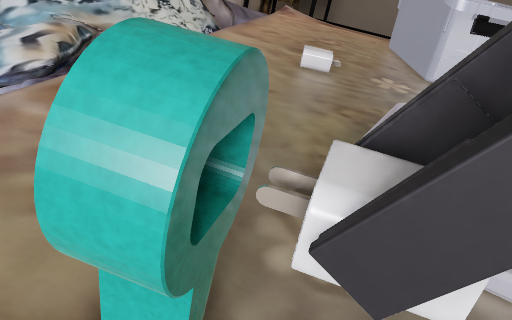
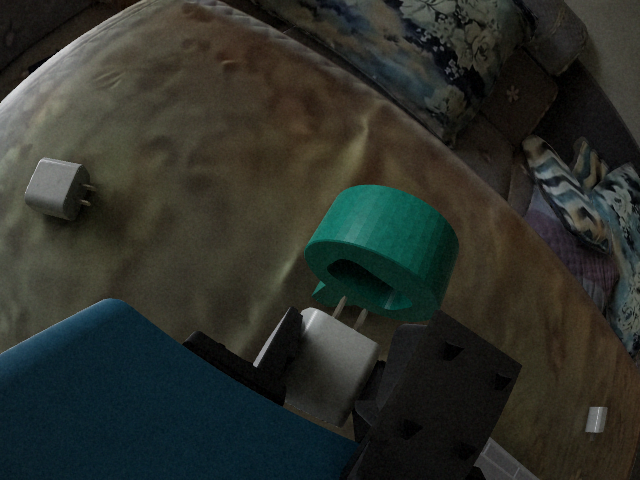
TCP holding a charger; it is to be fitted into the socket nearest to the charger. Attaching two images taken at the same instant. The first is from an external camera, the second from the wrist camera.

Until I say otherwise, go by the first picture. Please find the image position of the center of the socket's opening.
[226, 174]

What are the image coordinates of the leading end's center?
[263, 181]

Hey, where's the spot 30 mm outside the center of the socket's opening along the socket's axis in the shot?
[317, 205]

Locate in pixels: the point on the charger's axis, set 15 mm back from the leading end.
[311, 197]

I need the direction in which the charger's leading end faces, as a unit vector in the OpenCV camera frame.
[-0.93, -0.30, 0.19]

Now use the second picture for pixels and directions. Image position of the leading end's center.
[355, 302]

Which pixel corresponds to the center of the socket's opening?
[368, 286]

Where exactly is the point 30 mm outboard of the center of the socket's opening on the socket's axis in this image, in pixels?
[343, 336]

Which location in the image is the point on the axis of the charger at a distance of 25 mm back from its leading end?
[333, 346]

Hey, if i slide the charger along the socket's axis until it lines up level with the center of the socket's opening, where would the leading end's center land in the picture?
[366, 282]

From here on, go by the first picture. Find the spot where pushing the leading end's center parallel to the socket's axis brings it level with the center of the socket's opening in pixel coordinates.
[223, 168]

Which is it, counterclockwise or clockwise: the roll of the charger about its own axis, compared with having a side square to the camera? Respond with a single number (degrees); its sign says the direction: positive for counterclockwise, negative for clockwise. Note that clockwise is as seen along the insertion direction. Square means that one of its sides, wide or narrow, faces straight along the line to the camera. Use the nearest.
31

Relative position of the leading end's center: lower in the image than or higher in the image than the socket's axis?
Higher

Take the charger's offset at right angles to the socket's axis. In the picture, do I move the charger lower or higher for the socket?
Move it lower in the picture.

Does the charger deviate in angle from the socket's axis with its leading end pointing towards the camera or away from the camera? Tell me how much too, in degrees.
0°

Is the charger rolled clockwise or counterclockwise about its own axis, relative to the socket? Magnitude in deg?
Counterclockwise, 2°

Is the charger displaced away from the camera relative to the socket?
No

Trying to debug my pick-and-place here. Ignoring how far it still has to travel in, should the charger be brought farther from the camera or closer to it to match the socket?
Farther
